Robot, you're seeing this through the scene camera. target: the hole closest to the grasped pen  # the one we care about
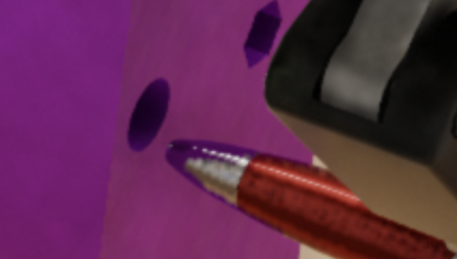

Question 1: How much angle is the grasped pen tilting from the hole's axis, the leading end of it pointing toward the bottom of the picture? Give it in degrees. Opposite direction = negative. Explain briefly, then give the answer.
Leading end at [170, 150]
30 mm back along its center line: [333, 215]
If it were straight, that would be at [333, 217]
The difference has a component of 2.1 px toward the top of the picture
At about 6.46 px/mm, that's 2.1 / 6.46 = 0.3 mm
Its back end leans asin(0.3 / 30) = 1° that way, so its leading end points toward the bottom of the picture
Answer: 1
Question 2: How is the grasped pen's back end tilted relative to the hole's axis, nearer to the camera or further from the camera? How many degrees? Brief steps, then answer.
Leading end at [170, 150]
30 mm back along its center line: [333, 215]
If it were straight, that would be at [333, 217]
The difference has a component of 0.9 px nearer to the camera
At about 2.43 px/mm, that's 0.9 / 2.43 = 0.4 mm
Its back end leans asin(0.4 / 30) = 1° that way, so its leading end points further from the camera
Answer: Nearer, 1°
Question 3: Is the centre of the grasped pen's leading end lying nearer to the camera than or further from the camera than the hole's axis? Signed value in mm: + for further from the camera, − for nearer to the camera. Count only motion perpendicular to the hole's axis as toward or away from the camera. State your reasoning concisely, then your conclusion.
Leading end at [170, 150], hole at [148, 115]
Gap along the axis ≈ 4.5 mm
Pushed straight in, it lands at [146, 140]
Its miss has a component of 6.9 px further from the camera
Scale that way ≈ 2.6 px/mm
Offset = 6.9 / 2.6 = 2.7 mm
Answer: 2.7
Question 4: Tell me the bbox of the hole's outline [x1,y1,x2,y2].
[127, 78, 169, 151]
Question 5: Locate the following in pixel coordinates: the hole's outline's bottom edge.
[133, 151]
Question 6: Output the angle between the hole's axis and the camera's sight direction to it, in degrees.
66°
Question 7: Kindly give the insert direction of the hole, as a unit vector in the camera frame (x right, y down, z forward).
[-0.84, -0.34, 0.42]
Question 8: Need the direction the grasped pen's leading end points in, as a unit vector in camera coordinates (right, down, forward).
[-0.84, -0.33, 0.43]
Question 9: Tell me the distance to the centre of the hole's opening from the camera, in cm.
92.2 cm
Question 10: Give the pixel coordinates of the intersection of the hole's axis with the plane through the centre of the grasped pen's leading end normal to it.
[173, 125]
